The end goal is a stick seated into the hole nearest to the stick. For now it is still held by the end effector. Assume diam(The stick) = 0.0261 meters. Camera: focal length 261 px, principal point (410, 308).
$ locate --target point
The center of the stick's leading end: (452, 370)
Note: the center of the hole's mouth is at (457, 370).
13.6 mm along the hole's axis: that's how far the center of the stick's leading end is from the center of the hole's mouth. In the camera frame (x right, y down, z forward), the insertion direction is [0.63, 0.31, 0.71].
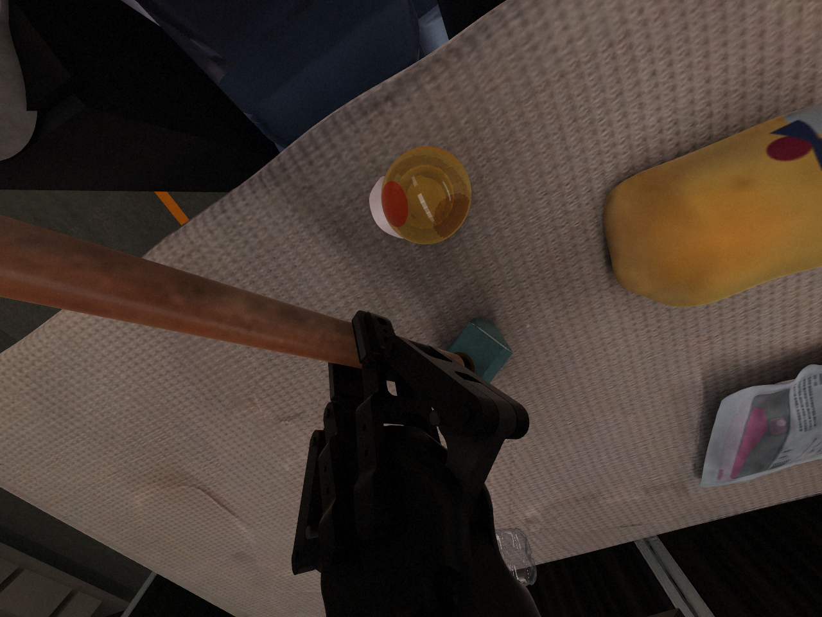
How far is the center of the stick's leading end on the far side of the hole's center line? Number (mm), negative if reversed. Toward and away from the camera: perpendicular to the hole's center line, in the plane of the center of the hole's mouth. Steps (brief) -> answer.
Leading end at (452, 370), hole at (457, 370)
Gap along the axis ≈ 13.6 mm
Pushed straight in, it lands at (460, 372)
Its miss has a component of 3.6 px towards the camera
Scale that way ≈ 1.03 px/mm
Offset = 3.6 / 1.03 = 3.5 mm
Answer: -3.5

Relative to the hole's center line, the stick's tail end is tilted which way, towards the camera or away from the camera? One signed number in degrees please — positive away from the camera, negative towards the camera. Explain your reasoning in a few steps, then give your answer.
If it were straight, the stick would be seen about 32° from end-on
It's seen about 43° from end-on
Its tail end leans 43 - 32 = 11° away from the camera, so its leading end points towards the camera
Answer: 11

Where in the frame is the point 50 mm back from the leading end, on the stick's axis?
(405, 358)

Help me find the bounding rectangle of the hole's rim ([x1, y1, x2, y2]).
[444, 355, 471, 386]

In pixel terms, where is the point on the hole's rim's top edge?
(461, 355)

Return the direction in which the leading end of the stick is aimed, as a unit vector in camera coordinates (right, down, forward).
[0.77, 0.30, 0.56]

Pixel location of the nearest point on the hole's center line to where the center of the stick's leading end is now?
(449, 368)
